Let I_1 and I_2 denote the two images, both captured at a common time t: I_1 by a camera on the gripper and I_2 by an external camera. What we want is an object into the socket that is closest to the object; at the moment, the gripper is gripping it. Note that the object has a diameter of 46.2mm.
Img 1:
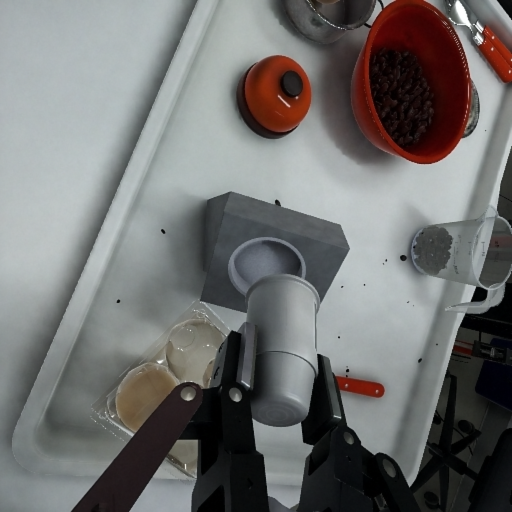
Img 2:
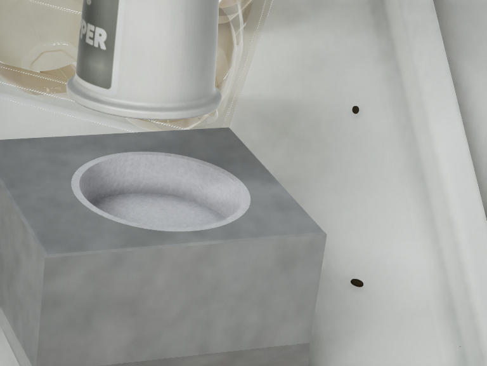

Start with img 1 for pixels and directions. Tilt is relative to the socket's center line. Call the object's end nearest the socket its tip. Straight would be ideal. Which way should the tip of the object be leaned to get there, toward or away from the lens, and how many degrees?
Away from the lens, 6°

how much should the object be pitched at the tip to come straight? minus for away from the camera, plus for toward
-6°
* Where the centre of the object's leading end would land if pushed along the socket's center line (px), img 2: [133, 196]

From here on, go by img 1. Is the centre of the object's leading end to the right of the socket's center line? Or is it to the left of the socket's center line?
Right
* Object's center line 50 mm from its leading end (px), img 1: [278, 372]
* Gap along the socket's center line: 32.7 mm
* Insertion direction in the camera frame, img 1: [0.06, -0.52, 0.85]
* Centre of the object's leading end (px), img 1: [282, 301]
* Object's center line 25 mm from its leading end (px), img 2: [150, 15]

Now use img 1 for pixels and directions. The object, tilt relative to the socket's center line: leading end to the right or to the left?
Right

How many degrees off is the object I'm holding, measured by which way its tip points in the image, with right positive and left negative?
3°
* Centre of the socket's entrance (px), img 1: [266, 271]
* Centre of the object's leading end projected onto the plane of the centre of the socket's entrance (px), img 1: [281, 271]
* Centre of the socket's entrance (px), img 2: [161, 189]
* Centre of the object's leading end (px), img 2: [143, 97]
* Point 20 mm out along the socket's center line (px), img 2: [167, 130]
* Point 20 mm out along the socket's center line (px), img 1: [265, 288]
